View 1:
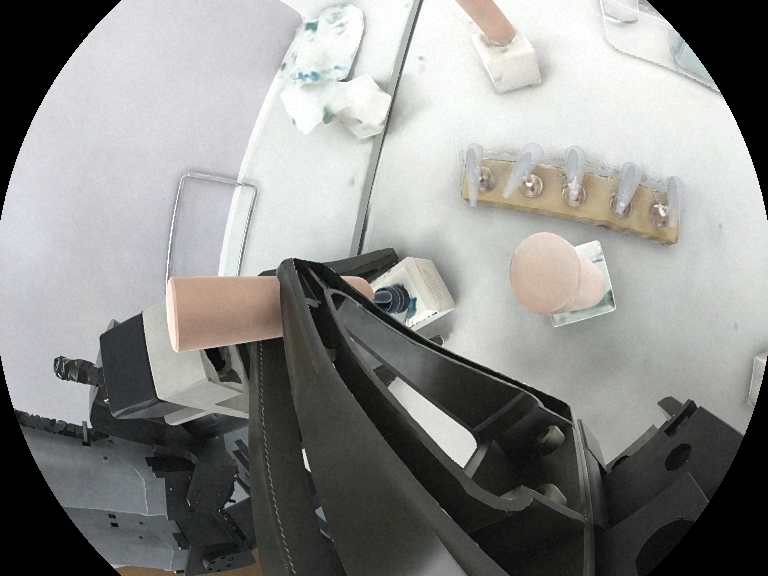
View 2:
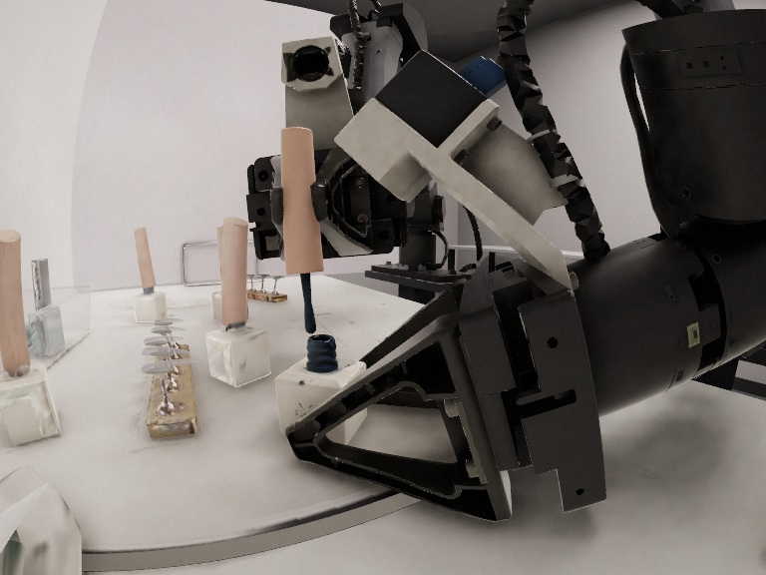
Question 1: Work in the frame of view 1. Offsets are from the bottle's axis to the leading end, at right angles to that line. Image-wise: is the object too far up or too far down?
Too far up
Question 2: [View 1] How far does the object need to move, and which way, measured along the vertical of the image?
1.5 mm toward the bottom
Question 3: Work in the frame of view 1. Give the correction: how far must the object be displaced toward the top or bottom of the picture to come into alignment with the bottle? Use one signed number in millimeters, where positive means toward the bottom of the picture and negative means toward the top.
+1.5 mm
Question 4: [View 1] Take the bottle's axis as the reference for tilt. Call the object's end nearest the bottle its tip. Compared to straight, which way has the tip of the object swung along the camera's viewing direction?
Away from the camera
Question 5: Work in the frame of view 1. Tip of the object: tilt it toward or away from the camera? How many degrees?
Toward, 6°
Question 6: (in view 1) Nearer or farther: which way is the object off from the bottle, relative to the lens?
Nearer
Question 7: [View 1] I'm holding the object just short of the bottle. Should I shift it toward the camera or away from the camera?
I should shift it away from the camera.
